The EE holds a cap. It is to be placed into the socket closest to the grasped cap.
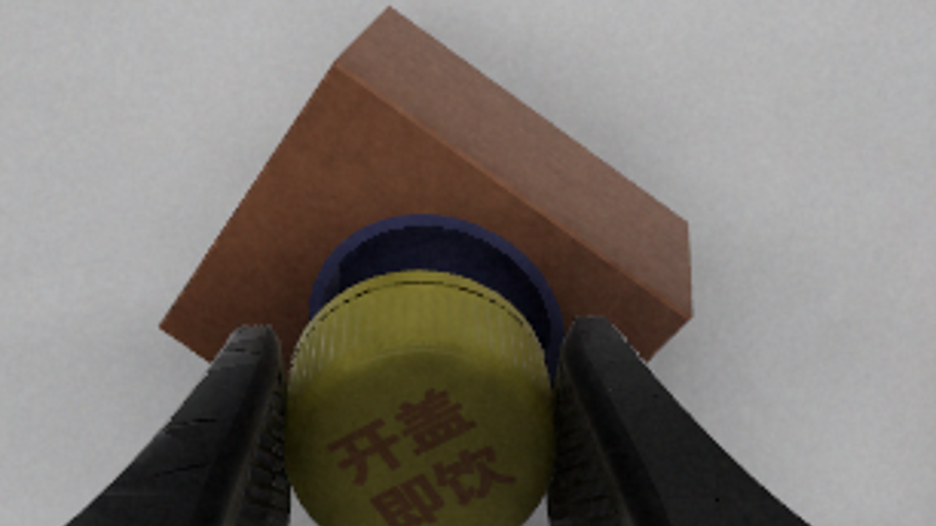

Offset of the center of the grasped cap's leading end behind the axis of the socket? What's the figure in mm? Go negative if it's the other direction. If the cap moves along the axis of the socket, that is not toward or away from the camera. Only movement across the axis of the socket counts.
-2.6
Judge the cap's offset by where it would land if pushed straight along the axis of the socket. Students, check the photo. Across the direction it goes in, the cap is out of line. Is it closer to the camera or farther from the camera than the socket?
Closer
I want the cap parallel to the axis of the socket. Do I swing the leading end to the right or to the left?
right
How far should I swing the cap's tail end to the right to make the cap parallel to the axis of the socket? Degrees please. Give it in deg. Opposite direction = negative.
-12
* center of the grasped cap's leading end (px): (418, 382)
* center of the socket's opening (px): (433, 332)
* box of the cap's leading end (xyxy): [290, 269, 546, 485]
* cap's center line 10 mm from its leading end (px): (419, 432)
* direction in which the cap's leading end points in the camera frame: [0.00, -0.40, 0.92]
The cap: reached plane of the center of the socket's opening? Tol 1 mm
no
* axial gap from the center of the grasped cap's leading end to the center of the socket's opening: 15.5 mm
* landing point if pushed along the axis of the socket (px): (442, 318)
